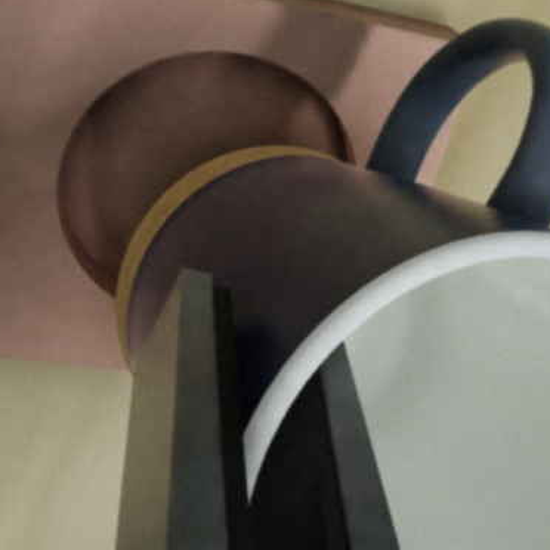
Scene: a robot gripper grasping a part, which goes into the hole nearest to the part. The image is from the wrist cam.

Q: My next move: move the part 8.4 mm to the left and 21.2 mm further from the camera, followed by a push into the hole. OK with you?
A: No. That move goes the wrong way. Swing the part's tail end 12° to the left and 12° further from the camera, pivoting on its leading end. Shift the part 8.4 mm to the left and 21.2 mm nearer to the camera. Then push it straight in.
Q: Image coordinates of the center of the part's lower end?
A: (270, 297)
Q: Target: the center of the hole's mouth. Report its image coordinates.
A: (211, 197)
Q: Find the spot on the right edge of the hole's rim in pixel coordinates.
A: (355, 162)
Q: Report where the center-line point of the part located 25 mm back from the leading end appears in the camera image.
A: (304, 330)
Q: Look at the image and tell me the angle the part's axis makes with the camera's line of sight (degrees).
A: 25°
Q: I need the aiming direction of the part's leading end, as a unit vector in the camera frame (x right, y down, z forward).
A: [-0.32, -0.17, 0.93]
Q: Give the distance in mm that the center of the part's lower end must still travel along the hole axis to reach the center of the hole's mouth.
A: 20.0 mm
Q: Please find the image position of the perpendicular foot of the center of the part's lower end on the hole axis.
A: (218, 233)
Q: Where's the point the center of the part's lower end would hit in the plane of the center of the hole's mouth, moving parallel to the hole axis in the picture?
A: (259, 258)
